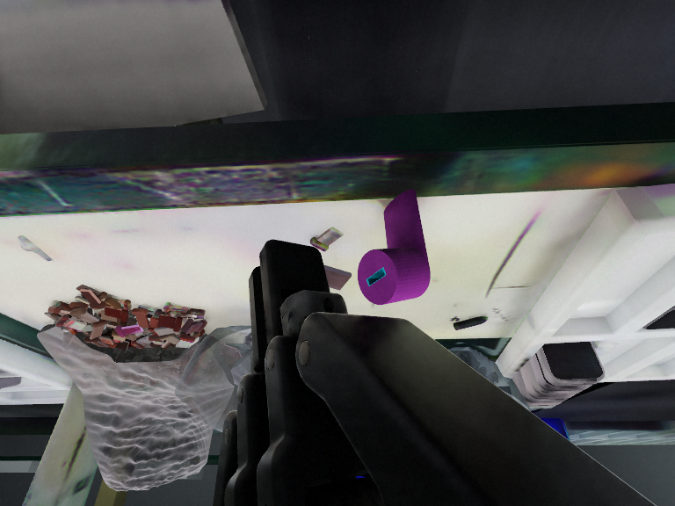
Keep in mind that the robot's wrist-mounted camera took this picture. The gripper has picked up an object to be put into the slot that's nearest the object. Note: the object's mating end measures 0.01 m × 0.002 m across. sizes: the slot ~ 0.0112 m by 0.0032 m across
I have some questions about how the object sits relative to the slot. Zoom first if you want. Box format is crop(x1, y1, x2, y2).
crop(310, 220, 420, 330)
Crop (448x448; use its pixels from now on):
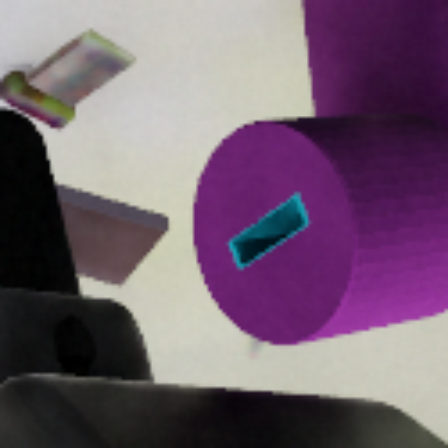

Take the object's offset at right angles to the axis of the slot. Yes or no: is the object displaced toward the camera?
Yes

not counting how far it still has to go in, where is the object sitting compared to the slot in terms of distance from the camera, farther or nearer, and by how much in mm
nearer, 1.9 mm

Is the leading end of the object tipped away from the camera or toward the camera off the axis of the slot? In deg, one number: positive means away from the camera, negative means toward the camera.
-13

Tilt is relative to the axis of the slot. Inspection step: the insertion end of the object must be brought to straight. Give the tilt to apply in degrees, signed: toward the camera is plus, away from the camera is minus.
-13°

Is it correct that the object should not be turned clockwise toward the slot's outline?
No

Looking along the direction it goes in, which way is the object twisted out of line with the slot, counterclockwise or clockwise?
It's twisted 10° counterclockwise out of line.

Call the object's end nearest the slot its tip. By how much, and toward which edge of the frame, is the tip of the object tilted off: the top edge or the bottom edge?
21° toward the bottom edge

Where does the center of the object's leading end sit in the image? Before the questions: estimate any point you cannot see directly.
(144, 253)

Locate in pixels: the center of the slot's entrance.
(267, 233)

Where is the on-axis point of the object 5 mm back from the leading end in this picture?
(100, 240)

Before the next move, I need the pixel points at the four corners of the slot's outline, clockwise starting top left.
(232, 241), (294, 197), (305, 224), (242, 266)

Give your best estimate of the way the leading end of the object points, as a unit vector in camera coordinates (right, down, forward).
[0.89, 0.28, 0.37]

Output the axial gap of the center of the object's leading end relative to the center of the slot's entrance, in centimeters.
1.94 cm

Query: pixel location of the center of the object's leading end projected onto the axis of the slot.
(132, 250)

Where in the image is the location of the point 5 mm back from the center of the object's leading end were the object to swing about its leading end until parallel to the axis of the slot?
(105, 258)

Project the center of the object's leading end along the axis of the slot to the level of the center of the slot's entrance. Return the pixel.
(280, 235)
